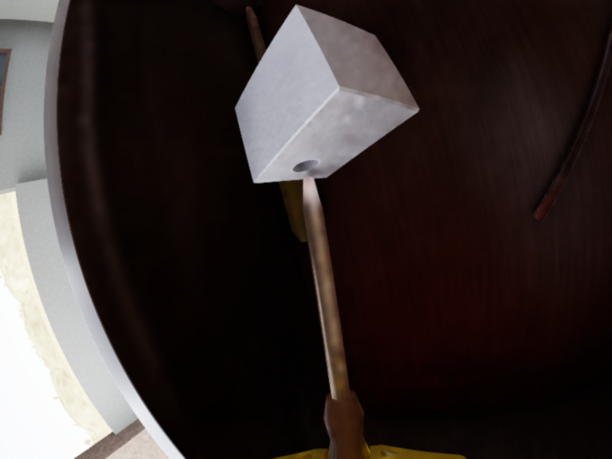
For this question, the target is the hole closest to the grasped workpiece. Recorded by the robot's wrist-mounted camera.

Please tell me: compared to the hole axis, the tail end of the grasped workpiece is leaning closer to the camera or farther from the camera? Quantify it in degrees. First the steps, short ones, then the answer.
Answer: If it were straight, the grasped workpiece would be seen about 72° from end-on
It's seen about 71° from end-on
Its tail end leans 72 - 71 = 1° closer to the camera, so its leading end points farther from the camera
Answer: Closer, 1°
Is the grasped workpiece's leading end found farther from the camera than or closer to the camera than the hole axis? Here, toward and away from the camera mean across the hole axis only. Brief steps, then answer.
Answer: Leading end at (307, 178), hole at (305, 166)
Gap along the axis ≈ 1.7 mm
Pushed straight in, it lands at (306, 173)
Its miss has a component of 7.0 px farther from the camera
Scale that way ≈ 1.11 px/mm
Offset = 7.0 / 1.11 = 6.3 mm
Answer: Farther
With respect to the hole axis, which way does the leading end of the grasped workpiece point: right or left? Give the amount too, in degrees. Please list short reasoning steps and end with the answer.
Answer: Leading end at (307, 178)
50 mm back along its center line: (332, 336)
If it were straight, that would be at (355, 330)
The difference has a component of 23.9 px left
At about 3.27 px/mm, that's 23.9 / 3.27 = 7.3 mm
Its tail end leans asin(7.3 / 50) = 8° that way, so its leading end points right
Answer: Right, 8°
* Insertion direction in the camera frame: [-0.29, -0.95, 0.14]
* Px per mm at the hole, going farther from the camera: 1.2
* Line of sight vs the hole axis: 69°
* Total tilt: 9°
